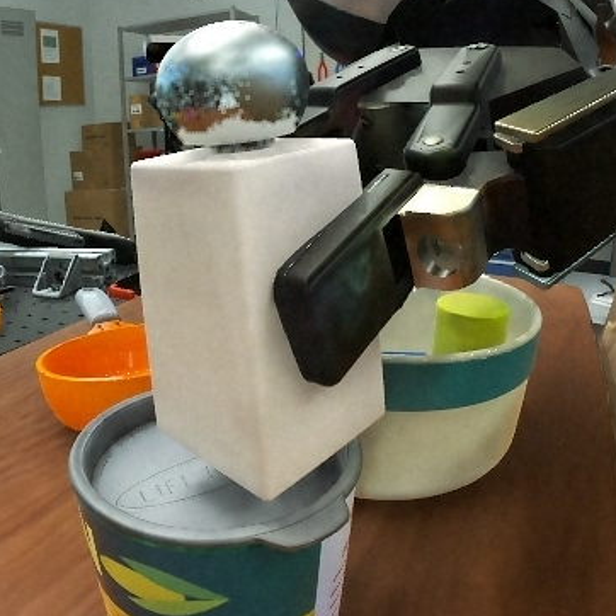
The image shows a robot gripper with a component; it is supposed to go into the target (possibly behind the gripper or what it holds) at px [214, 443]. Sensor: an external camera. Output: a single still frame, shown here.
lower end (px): [270, 424]
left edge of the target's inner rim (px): [86, 443]
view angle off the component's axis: 55 degrees
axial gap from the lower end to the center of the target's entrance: 8.0 mm
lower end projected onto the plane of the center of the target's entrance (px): [270, 456]
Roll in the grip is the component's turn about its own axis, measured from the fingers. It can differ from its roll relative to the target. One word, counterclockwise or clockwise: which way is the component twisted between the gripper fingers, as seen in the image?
clockwise
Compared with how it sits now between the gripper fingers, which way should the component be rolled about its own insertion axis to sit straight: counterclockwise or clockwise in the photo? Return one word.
counterclockwise
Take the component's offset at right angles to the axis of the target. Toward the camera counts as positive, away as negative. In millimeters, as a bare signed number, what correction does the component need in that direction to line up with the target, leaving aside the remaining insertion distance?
-5.8
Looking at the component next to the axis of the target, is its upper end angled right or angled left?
left
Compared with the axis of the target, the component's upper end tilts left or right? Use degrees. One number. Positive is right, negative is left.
-5
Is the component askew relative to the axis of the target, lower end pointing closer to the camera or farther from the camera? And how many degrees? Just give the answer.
farther, 4 degrees
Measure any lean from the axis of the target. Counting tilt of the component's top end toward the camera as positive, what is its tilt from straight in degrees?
4°
